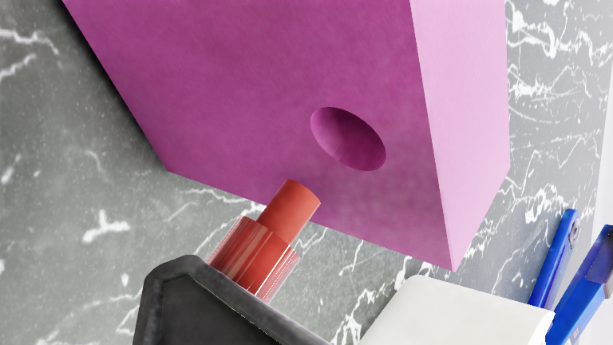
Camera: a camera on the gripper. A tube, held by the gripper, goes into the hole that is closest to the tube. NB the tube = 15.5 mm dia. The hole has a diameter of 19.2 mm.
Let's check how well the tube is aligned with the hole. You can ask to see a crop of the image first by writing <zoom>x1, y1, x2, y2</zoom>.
<zoom>220, 30, 500, 310</zoom>
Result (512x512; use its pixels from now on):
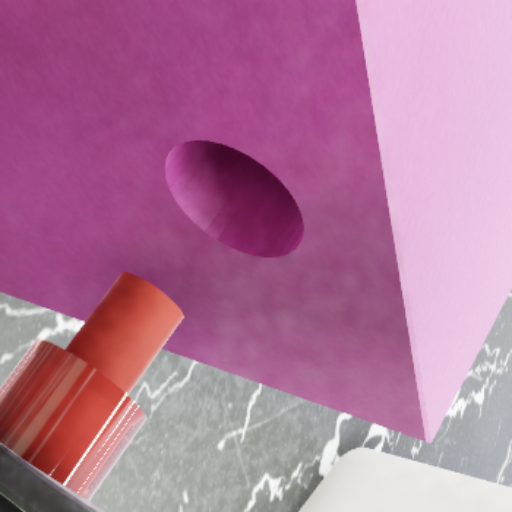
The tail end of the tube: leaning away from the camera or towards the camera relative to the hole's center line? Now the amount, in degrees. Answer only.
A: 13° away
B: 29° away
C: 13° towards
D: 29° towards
A
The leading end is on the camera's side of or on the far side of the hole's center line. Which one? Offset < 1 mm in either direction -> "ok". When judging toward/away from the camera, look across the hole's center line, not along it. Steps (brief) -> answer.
Leading end at (152, 295), hole at (232, 201)
Gap along the axis ≈ 15.1 mm
Pushed straight in, it lands at (216, 207)
Its miss has a component of 15.0 px away from the camera
Scale that way ≈ 4.45 px/mm
Offset = 15.0 / 4.45 = 3.4 mm
Final answer: far side
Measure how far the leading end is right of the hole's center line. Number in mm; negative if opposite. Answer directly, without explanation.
-1.1
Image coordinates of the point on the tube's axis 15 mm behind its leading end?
(76, 399)
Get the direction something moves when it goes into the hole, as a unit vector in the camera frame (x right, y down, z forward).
[0.52, -0.70, 0.48]
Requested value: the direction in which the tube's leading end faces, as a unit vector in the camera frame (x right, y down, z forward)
[0.57, -0.78, 0.26]
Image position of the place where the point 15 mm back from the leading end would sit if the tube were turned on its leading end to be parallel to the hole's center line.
(81, 393)
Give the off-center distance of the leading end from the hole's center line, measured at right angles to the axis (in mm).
3.6
